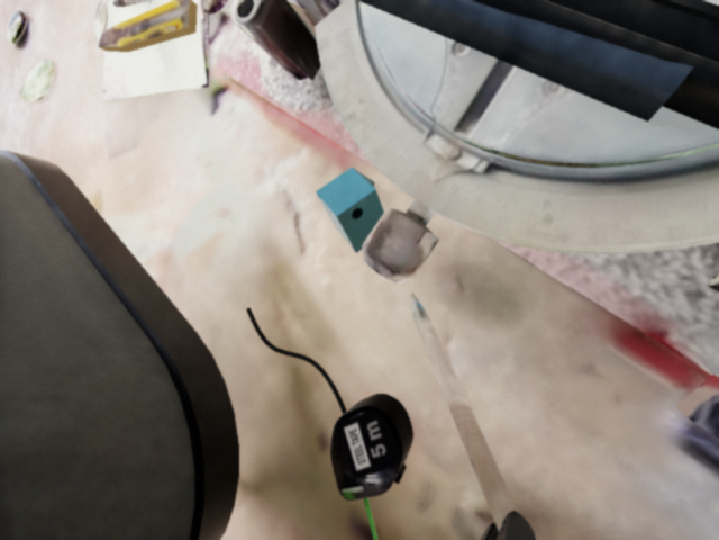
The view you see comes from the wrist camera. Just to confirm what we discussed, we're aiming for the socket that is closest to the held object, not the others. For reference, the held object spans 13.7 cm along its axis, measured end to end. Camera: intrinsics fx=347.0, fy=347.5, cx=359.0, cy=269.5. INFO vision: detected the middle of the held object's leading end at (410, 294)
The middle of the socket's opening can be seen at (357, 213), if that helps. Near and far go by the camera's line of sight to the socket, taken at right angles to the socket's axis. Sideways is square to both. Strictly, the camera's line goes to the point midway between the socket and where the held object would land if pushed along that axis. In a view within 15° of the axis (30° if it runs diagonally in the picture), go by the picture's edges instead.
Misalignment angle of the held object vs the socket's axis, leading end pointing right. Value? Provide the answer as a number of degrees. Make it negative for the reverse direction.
11

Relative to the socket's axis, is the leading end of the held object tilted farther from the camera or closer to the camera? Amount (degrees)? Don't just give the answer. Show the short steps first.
If it were straight, the held object would be seen about 61° from end-on
It's seen about 40° from end-on
Its tail end leans 61 - 40 = 21° closer to the camera, so its leading end points farther from the camera
Answer: 21° farther
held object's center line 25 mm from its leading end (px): (422, 321)
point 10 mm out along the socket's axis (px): (363, 220)
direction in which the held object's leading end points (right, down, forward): [-0.14, -0.54, 0.83]
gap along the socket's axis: 80.7 mm
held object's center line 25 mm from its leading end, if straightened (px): (436, 323)
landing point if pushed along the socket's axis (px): (348, 224)
